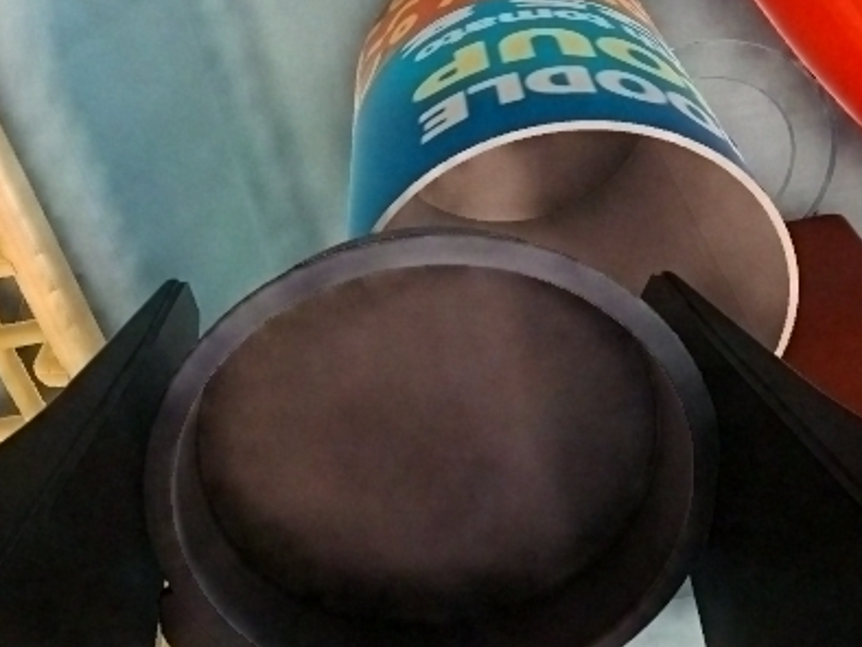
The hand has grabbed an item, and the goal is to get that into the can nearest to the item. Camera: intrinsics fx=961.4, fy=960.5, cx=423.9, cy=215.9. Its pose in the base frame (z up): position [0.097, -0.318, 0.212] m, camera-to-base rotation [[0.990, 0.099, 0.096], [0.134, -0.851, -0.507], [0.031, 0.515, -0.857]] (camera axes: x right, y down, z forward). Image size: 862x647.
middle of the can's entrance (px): [569, 326]
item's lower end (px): [430, 441]
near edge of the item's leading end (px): [387, 229]
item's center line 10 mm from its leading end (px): [435, 492]
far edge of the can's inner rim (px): [585, 481]
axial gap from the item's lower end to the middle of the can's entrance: 15.0 mm
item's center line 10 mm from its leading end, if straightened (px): [433, 502]
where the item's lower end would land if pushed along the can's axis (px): [426, 364]

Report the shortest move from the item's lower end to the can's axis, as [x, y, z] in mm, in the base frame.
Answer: [18.5, 8.8, 0.0]

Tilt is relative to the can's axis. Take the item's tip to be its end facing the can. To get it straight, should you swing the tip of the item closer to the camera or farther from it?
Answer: closer

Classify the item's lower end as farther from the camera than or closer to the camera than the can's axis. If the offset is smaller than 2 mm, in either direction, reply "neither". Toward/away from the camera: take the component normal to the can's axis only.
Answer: farther

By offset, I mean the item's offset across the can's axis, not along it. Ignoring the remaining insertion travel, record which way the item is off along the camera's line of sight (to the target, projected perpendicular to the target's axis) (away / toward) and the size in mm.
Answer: Away, 3.1 mm

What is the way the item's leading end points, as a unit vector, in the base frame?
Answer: [0.00, -0.16, -0.99]

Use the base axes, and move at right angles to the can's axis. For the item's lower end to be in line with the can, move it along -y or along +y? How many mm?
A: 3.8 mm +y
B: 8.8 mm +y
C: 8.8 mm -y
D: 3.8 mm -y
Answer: B

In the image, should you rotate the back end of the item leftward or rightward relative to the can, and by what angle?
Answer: Leftward, 3°
